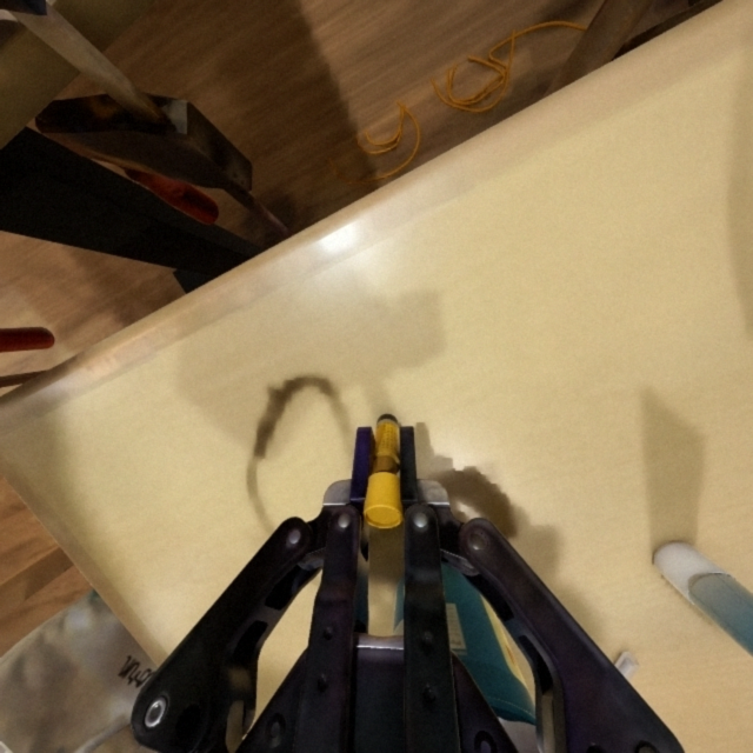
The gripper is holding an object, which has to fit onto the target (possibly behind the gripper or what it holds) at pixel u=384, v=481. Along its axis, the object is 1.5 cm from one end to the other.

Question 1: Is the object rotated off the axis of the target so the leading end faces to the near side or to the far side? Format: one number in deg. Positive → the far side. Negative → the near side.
-18
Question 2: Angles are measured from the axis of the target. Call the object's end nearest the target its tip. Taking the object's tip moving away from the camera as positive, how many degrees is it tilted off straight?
-18°
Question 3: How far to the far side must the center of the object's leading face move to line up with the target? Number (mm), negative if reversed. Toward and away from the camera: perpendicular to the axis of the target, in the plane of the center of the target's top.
1.7
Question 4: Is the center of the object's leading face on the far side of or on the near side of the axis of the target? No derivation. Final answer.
Near side
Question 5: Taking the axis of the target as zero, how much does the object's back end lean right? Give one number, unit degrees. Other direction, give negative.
0
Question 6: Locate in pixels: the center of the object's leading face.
[384, 483]
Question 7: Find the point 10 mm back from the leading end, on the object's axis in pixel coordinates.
[383, 504]
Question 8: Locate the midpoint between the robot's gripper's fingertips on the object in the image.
[386, 437]
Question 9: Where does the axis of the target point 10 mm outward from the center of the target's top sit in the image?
[383, 496]
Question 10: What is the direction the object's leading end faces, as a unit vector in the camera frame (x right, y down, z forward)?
[0.07, -0.52, 0.85]
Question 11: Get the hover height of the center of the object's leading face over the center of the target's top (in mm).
3.5
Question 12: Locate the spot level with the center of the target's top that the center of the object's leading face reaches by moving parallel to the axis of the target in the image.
[384, 478]
